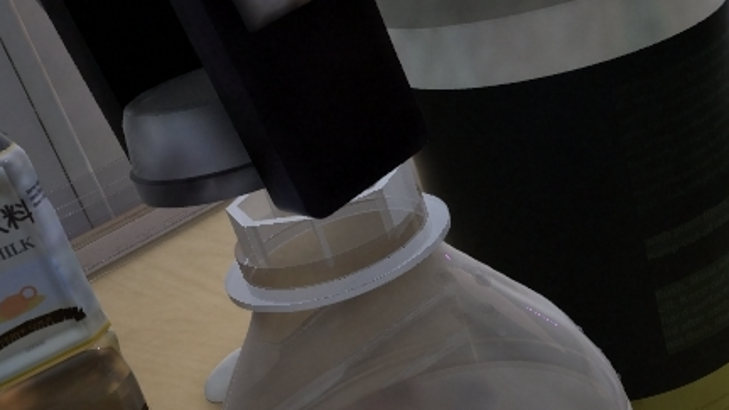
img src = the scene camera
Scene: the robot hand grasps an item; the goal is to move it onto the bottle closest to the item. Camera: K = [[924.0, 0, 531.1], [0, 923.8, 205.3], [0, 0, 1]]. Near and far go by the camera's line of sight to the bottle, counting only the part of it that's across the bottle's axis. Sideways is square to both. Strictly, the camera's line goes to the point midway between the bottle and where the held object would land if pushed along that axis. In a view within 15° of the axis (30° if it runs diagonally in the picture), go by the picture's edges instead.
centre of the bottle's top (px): x=316, y=182
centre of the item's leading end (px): x=250, y=159
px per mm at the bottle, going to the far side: 2.4
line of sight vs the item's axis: 74.7°
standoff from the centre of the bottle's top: 3.9 mm
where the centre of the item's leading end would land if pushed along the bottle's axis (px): x=260, y=185
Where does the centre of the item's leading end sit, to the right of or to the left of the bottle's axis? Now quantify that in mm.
left, 7.1 mm
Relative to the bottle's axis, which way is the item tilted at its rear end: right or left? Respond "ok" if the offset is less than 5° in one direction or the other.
ok
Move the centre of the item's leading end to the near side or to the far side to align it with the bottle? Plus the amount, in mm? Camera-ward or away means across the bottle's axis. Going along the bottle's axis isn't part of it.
near side, 6.9 mm
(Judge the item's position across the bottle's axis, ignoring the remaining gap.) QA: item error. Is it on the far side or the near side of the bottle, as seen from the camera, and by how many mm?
Far side, 6.9 mm
